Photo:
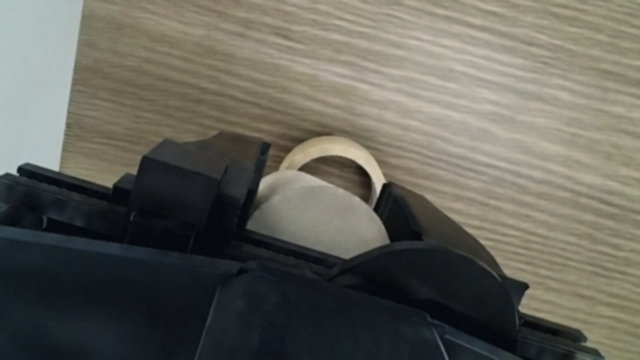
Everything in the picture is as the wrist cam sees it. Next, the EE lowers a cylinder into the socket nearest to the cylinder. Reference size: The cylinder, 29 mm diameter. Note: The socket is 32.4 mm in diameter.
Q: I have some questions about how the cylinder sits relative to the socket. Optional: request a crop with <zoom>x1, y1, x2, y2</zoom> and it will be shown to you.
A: <zoom>80, 0, 440, 360</zoom>
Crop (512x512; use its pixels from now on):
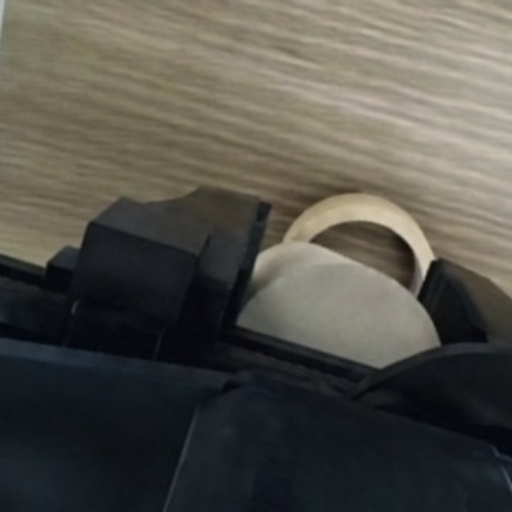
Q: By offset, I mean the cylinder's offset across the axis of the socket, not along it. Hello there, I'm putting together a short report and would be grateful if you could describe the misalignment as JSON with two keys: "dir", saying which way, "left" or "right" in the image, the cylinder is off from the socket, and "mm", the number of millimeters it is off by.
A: {"dir": "left", "mm": 15.2}
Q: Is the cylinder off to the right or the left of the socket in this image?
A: The left
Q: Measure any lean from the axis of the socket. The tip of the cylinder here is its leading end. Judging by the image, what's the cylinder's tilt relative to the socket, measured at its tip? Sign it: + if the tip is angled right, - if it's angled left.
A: -5°
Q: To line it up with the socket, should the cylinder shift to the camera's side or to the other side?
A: the camera's side
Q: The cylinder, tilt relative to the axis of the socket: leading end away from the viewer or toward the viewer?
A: away
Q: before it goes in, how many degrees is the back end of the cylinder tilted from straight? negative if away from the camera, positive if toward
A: +13°
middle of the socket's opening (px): (357, 284)
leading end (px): (296, 301)
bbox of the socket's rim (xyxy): [292, 221, 421, 344]
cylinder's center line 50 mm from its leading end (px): (311, 330)
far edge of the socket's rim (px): (360, 345)
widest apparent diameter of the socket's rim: 130 px
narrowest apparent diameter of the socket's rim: 122 px
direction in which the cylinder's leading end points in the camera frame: [-0.11, -0.05, 0.99]
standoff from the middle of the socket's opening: 6.7 mm
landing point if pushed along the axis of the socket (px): (297, 292)
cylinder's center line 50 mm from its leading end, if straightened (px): (292, 394)
